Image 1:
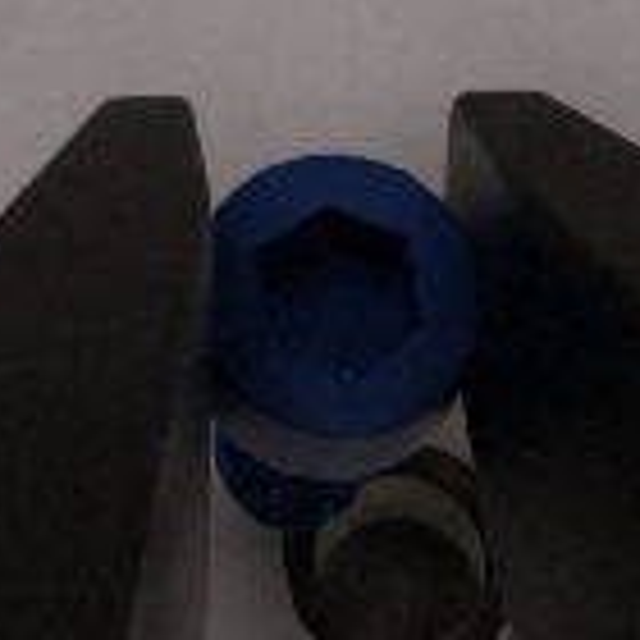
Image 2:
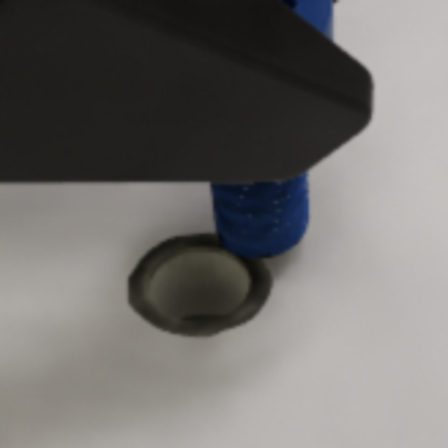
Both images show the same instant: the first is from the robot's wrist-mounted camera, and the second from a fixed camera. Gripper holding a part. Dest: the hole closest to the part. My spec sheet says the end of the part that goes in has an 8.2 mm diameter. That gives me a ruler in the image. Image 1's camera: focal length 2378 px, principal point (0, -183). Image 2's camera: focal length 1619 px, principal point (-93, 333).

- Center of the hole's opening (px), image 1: (399, 559)
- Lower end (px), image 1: (289, 452)
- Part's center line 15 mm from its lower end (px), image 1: (313, 372)
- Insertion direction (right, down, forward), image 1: [0.14, 0.50, 0.86]
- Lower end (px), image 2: (261, 223)
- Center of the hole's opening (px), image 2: (198, 283)
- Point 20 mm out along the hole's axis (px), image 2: (186, 121)
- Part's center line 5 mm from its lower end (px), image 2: (259, 189)
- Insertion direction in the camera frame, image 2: [0.19, 0.63, 0.75]
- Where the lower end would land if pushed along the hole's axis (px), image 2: (262, 240)
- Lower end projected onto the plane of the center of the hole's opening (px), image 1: (291, 464)
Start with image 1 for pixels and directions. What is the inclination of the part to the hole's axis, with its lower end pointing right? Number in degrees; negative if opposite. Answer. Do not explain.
-6
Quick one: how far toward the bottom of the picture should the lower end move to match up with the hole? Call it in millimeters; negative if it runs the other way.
5
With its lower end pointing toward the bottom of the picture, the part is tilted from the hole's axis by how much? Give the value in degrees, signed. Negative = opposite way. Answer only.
-1
